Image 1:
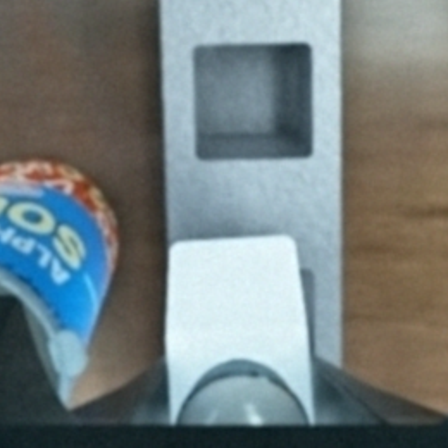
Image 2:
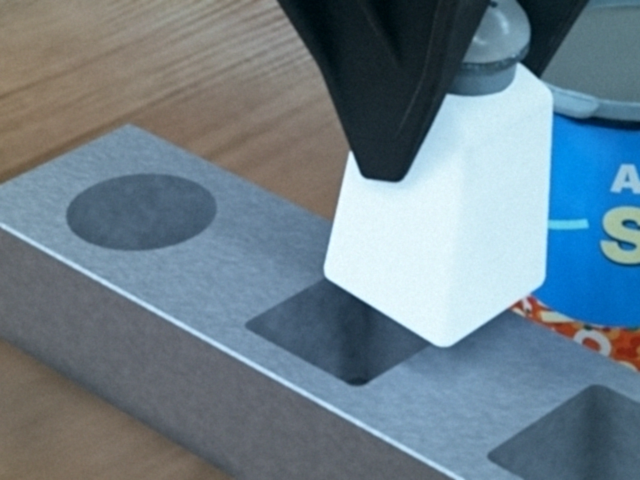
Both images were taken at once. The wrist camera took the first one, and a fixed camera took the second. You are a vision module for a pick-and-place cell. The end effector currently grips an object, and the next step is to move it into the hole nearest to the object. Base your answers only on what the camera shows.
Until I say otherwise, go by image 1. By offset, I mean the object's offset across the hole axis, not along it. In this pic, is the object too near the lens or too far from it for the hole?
Too near

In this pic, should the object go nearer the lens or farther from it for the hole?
Farther

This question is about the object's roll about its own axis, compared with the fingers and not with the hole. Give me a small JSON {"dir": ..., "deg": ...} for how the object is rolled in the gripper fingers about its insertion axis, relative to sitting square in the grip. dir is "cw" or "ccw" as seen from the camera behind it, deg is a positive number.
{"dir": "ccw", "deg": 3}

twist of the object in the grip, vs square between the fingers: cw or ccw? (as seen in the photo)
ccw

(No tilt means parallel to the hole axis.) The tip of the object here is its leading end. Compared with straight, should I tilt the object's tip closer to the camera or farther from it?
Closer to the camera.

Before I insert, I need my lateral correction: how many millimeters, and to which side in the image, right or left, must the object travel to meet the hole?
6.1 mm, right

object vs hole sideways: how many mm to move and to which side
6.1 mm, right

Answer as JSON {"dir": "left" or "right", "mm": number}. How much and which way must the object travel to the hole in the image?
{"dir": "right", "mm": 6.1}

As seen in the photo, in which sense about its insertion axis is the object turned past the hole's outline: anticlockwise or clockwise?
anticlockwise
